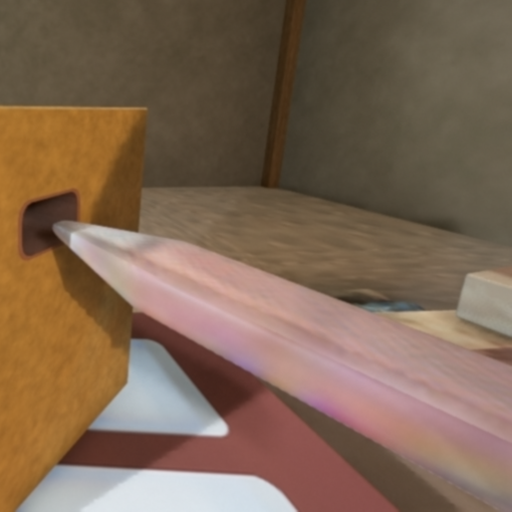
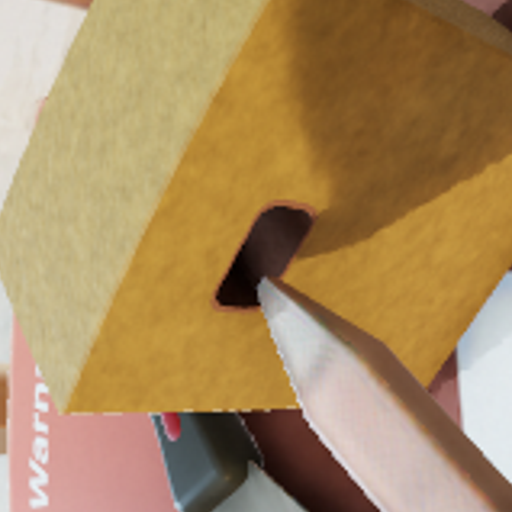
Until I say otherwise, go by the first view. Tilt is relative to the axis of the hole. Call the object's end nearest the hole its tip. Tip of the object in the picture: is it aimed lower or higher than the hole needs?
higher
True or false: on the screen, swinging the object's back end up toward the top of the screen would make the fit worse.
False
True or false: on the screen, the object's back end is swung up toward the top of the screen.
False
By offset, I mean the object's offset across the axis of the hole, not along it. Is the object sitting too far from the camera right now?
No
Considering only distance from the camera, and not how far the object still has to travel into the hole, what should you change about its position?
Move it farther from the camera
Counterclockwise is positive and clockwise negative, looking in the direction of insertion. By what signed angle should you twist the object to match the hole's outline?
-2°
